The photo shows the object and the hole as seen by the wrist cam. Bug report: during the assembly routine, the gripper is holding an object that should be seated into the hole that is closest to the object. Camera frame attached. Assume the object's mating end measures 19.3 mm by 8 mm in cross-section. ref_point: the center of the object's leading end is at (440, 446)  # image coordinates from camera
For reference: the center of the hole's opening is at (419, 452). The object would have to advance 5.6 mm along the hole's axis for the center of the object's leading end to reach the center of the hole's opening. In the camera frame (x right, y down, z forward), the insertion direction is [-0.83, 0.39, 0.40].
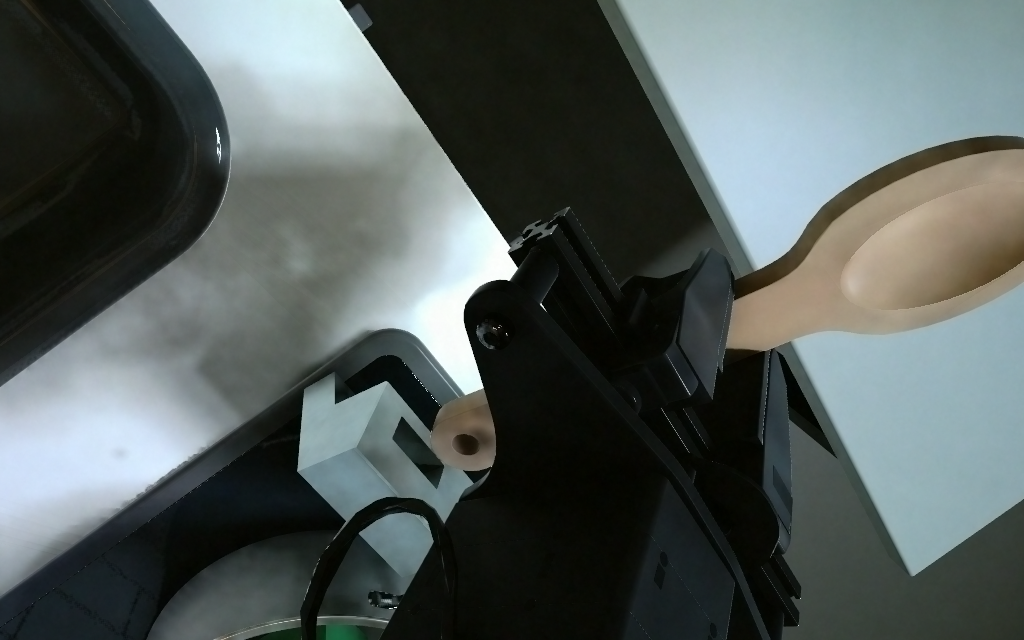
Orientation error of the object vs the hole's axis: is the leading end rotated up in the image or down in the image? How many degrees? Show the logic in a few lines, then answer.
Leading end at (440, 446)
50 mm back along its center line: (600, 379)
If it were straight, that would be at (601, 382)
The difference has a component of 3.4 px up in the image
At about 4.11 px/mm, that's 3.4 / 4.11 = 0.8 mm
Its tail end leans asin(0.8 / 50) = 1° that way, so its leading end points down in the image
Answer: 1° down
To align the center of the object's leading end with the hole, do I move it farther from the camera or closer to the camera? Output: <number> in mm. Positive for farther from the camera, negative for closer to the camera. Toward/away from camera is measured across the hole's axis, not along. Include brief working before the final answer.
Leading end at (440, 446), hole at (419, 452)
Gap along the axis ≈ 5.6 mm
Pushed straight in, it lands at (424, 452)
Its miss has a component of 4.4 px farther from the camera
Scale that way ≈ 2.08 px/mm
Offset = 4.4 / 2.08 = 2.1 mm
Answer: -2.1
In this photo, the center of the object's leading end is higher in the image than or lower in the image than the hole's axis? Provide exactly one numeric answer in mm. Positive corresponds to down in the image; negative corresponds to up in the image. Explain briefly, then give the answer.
Leading end at (440, 446), hole at (419, 452)
Gap along the axis ≈ 5.6 mm
Pushed straight in, it lands at (424, 452)
Its miss has a component of 1.9 px down in the image
Scale that way ≈ 3.66 px/mm
Offset = 1.9 / 3.66 = 0.5 mm
Answer: 0.5
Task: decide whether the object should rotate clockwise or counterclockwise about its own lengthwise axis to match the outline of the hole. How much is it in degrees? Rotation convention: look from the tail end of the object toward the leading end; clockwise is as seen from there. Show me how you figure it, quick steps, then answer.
Across its leading end, its midline runs from (428, 433) to (451, 459)
Matched to the hole, that would run from (428, 433) to (451, 459)
So it's rolled about 0°
Answer: 0°
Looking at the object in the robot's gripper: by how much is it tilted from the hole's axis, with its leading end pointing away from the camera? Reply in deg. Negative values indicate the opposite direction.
0
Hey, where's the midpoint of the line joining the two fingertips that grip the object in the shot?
(711, 319)
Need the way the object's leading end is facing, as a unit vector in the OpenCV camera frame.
[-0.83, 0.40, 0.39]
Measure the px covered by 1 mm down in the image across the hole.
3.7
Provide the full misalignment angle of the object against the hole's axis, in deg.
1
